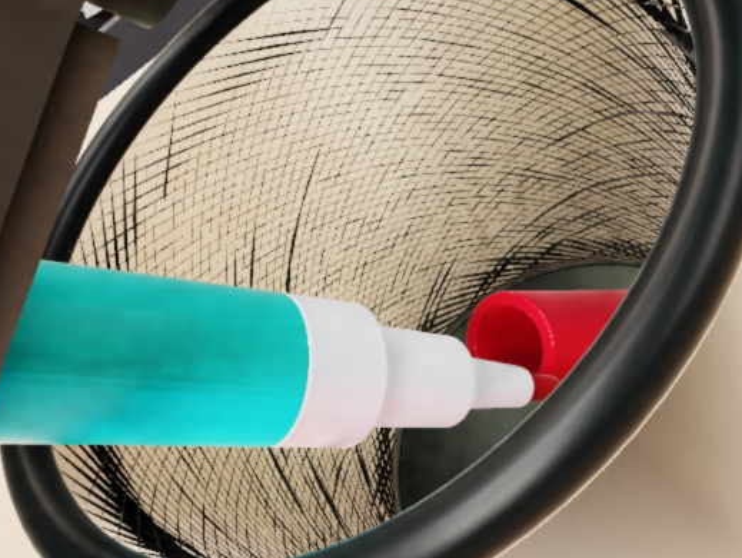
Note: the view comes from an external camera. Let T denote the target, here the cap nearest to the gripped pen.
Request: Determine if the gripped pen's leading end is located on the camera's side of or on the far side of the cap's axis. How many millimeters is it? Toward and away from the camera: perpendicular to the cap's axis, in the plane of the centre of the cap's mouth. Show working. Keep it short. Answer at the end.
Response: Leading end at (556, 389), cap at (507, 346)
Gap along the axis ≈ 4.4 mm
Pushed straight in, it lands at (575, 385)
Its miss has a component of 57.3 px towards the camera
Scale that way ≈ 5.65 px/mm
Offset = 57.3 / 5.65 = 10.1 mm
Answer: camera's side, 10.1 mm
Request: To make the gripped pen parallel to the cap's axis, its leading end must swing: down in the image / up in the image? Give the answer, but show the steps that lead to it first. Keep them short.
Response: Leading end at (556, 389)
50 mm back along its center line: (216, 363)
If it were straight, that would be at (239, 455)
The difference has a component of 94.3 px up in the image
At about 10.62 px/mm, that's 94.3 / 10.62 = 8.9 mm
Its tail end leans asin(8.9 / 50) = 10° that way, so its leading end points down in the image
Answer: up
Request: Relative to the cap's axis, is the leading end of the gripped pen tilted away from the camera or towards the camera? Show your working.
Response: If it were straight, the gripped pen would be seen about 36° from end-on
It's seen about 41° from end-on
Its tail end leans 41 - 36 = 5° away from the camera, so its leading end points towards the camera
Answer: towards
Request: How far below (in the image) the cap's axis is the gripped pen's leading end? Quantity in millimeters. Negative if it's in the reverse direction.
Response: +7.1
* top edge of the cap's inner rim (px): (498, 305)
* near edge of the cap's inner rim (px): (540, 339)
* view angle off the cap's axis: 39°
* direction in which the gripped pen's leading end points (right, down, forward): [0.84, 0.17, 0.51]
